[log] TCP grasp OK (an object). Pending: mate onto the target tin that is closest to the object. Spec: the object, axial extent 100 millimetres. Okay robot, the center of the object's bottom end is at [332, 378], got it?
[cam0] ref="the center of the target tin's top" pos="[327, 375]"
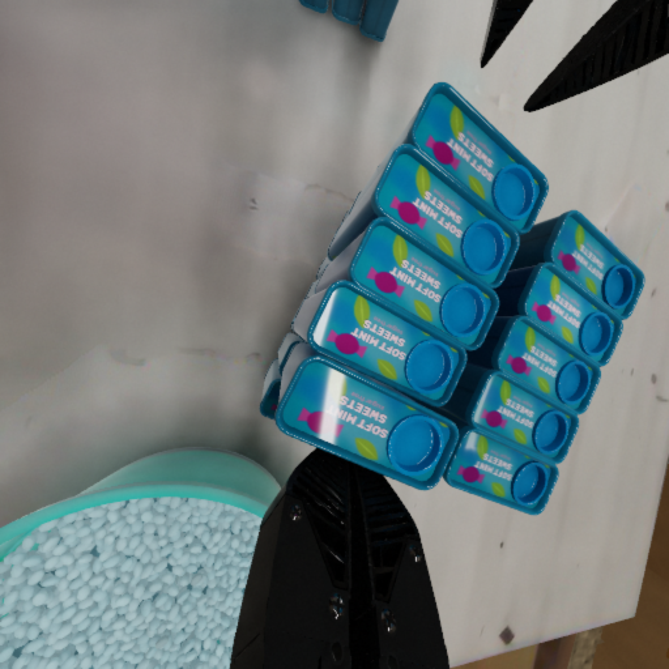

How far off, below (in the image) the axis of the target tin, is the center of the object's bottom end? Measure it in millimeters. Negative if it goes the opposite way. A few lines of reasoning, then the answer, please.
Leading end at [332, 378], target tin at [327, 375]
Gap along the axis ≈ 10.2 mm
Pushed straight on, it lands at [330, 375]
Its miss has a component of 0.0 px up in the image
Scale that way ≈ 1.09 px/mm
Offset = 0.0 / 1.09 = 0.0 mm
So: 0.0
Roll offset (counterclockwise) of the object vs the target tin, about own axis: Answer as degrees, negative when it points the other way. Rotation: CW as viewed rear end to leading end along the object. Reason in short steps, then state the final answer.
Across its leading end, its midline runs from [323, 396] to [342, 359]
Matched to the target tin, that would run from [323, 397] to [341, 359]
So it's rolled about 1° clockwise
So: -1
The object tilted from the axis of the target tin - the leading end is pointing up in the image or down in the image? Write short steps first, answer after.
Leading end at [332, 378]
50 mm back along its center line: [347, 395]
If it were straight, that would be at [350, 398]
The difference has a component of 3.7 px up in the image
At about 1.5 px/mm, that's 3.7 / 1.5 = 2.5 mm
Its rear end leans asin(2.5 / 50) = 3° that way, so its leading end points down in the image
So: Down
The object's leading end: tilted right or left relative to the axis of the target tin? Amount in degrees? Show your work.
Leading end at [332, 378]
50 mm back along its center line: [347, 395]
If it were straight, that would be at [350, 398]
The difference has a component of 2.9 px left
At about 1.48 px/mm, that's 2.9 / 1.48 = 2.0 mm
Its rear end leans asin(2.0 / 50) = 2° that way, so its leading end points right
So: Right, 2 degrees
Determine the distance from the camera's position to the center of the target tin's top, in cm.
21.2 cm
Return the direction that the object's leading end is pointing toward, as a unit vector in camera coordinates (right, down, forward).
[-0.19, -0.03, 0.98]
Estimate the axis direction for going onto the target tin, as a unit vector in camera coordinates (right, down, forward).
[-0.23, -0.08, 0.97]
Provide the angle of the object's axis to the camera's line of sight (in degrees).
17 degrees
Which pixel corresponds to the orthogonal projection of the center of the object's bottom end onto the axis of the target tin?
[329, 378]
